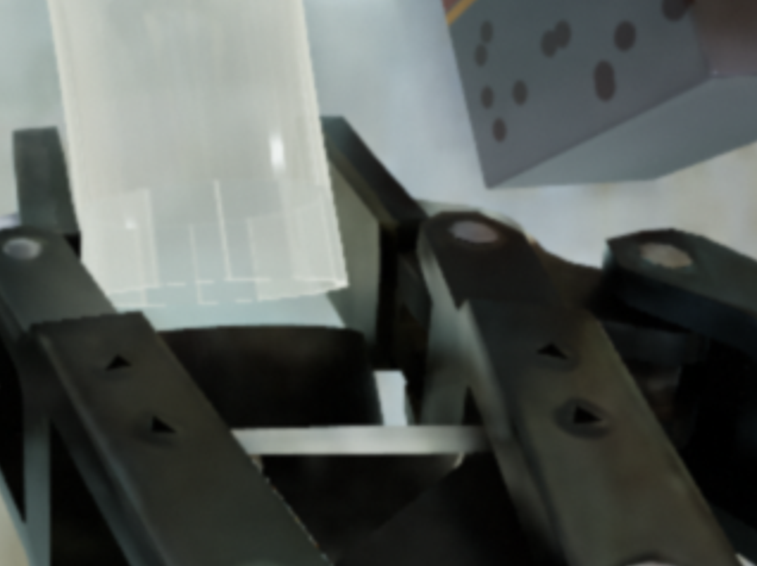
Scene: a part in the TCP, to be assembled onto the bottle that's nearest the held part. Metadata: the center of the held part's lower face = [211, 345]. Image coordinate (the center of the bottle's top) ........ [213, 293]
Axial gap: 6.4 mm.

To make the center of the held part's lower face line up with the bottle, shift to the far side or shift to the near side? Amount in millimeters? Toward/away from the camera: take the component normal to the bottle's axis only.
Unclear from this view: somewhere between 8.0 mm to the near side and 9.0 mm to the far side. A closer look or another angle would help.

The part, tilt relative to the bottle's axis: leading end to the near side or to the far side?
far side

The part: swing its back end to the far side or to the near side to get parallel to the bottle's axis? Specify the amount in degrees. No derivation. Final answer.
far side, 4.2 degrees

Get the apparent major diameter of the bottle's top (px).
266 px

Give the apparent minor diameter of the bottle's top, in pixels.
22 px

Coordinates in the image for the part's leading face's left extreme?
[65, 353]

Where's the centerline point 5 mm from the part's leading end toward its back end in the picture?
[216, 383]

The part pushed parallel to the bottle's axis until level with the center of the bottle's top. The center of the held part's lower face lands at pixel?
[205, 297]

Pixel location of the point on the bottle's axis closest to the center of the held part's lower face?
[219, 343]
